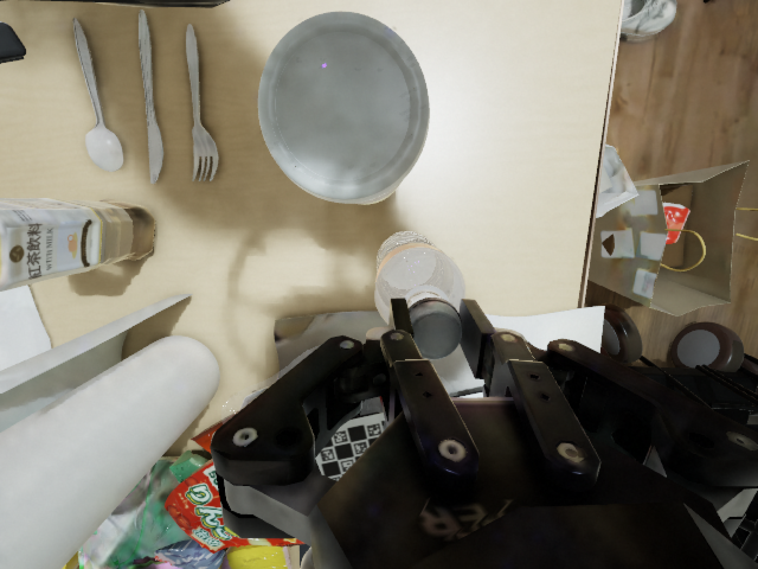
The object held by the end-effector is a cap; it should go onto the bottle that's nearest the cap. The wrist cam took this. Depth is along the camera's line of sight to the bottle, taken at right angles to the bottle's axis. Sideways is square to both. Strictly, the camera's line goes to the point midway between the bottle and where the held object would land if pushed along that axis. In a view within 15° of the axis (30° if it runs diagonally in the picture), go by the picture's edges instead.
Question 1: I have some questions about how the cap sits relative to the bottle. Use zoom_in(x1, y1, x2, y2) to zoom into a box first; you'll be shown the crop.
zoom_in(360, 250, 490, 380)
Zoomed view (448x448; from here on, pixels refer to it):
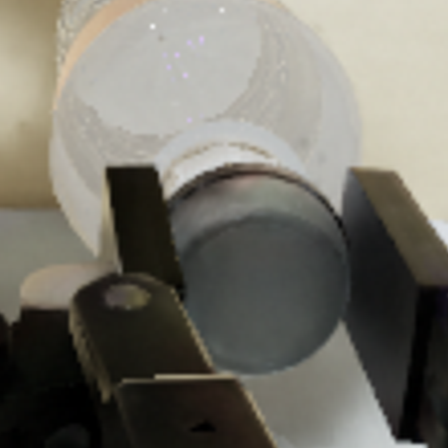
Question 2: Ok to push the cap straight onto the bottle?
Not yet. Tilt the cap's tail end 6 degrees towards the camera, pivoting on its leading end. Move the cap 0.50 cm away from the camera. Then guide it straight on.
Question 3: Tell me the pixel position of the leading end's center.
(244, 259)
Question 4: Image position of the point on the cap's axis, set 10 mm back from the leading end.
(256, 291)
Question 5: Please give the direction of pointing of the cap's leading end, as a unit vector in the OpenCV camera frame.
[-0.02, -0.32, 0.95]
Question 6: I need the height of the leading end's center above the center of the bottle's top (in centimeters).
3.05 cm
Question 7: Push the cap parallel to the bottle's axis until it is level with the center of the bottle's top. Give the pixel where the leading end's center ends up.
(219, 197)
